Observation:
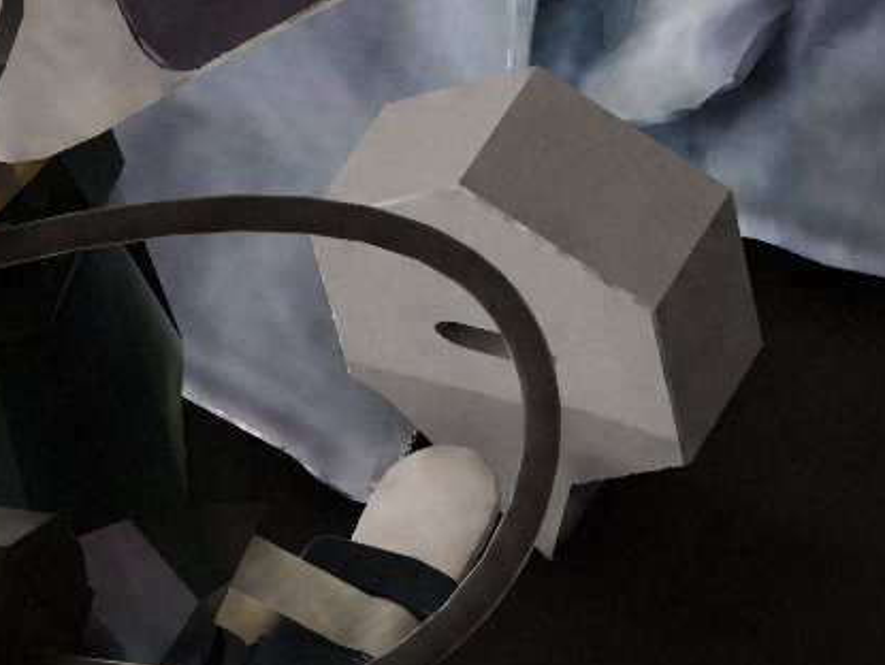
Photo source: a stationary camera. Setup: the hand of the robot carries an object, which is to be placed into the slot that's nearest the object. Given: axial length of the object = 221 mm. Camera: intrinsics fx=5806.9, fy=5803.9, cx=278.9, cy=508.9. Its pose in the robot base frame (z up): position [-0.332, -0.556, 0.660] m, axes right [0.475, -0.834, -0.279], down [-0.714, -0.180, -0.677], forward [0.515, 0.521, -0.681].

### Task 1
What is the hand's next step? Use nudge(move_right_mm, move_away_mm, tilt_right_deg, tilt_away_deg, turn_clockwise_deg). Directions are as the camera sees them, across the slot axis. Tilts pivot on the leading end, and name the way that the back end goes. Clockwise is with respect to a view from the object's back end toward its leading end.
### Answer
nudge(-4.6, -11.3, -6, -4, 0)
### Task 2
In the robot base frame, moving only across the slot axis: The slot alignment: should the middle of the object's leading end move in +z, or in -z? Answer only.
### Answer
+z
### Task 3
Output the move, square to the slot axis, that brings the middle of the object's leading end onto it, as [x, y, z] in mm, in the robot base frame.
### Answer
[0.0, -3.0, 11.8]
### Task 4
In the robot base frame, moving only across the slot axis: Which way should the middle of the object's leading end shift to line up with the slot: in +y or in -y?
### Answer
-y
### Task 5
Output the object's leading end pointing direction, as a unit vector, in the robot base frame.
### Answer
[0.99, 0.04, 0.12]
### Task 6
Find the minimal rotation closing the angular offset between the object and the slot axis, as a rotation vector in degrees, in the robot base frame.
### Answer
[0, 7, -2]
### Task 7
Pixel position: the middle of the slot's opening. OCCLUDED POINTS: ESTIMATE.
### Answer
(495, 344)
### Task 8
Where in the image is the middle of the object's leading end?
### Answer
(462, 449)
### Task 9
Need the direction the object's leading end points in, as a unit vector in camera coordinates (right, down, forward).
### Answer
[0.40, -0.79, 0.45]
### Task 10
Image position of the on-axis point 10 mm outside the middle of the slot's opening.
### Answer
(466, 389)
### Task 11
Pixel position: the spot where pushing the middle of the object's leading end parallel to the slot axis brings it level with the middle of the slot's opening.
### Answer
(498, 393)
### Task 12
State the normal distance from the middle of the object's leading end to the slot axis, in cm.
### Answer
1.2 cm
